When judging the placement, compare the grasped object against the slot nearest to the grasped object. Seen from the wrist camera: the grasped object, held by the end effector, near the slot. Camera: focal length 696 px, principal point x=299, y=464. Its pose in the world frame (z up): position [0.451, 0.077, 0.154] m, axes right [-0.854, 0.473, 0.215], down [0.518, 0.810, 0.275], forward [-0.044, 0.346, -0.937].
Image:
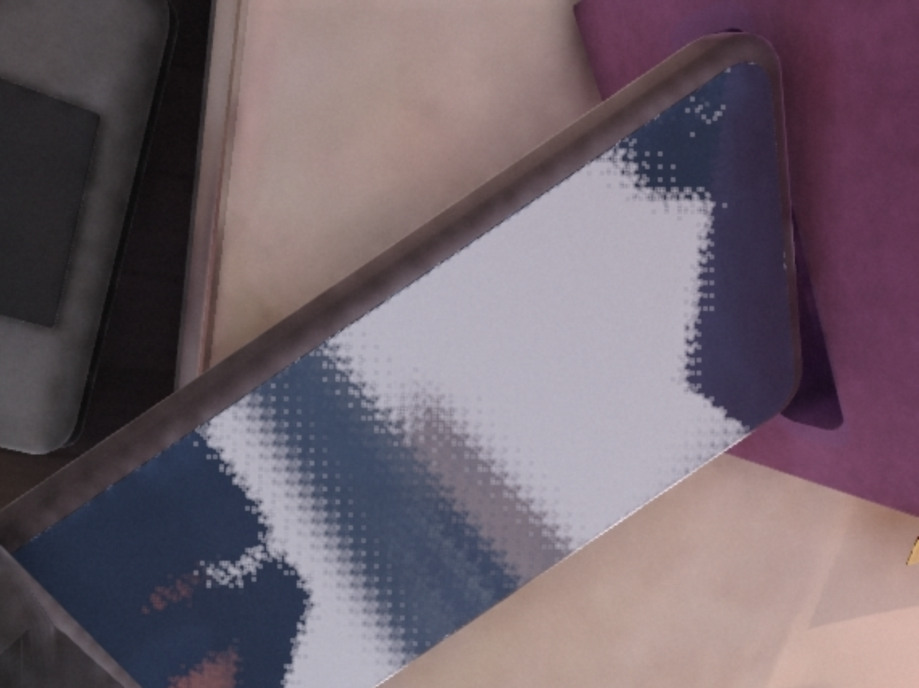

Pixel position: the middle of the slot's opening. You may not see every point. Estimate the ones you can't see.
x=765, y=251
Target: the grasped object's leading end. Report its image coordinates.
x=775, y=232
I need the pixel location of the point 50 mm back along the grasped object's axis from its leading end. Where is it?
x=549, y=385
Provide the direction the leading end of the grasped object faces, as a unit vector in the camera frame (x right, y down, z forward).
[0.83, -0.56, 0.00]
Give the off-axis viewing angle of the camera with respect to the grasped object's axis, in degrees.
53°
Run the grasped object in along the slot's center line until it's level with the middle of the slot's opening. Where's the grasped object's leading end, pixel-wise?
x=797, y=218
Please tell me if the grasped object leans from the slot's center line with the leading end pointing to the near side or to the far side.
Near side
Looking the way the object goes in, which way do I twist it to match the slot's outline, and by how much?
Counterclockwise, 14°
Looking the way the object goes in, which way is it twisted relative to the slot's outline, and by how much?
Clockwise, 14°
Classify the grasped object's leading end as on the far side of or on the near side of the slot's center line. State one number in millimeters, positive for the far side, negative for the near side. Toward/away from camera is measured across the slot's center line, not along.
-10.6
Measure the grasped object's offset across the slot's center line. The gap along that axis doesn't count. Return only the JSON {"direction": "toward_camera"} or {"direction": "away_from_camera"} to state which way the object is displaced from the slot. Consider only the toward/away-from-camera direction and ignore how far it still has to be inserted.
{"direction": "toward_camera"}
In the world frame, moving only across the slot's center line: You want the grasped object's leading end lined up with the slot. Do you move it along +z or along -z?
-z
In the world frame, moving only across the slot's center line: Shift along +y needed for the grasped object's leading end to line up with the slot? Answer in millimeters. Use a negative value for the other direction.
6.4
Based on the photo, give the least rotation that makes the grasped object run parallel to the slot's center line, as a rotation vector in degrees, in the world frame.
[0, -2, -4]
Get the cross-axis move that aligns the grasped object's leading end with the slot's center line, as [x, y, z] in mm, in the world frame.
[0.0, 6.4, -8.7]
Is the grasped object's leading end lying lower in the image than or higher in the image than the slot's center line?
Higher
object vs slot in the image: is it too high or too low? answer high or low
high
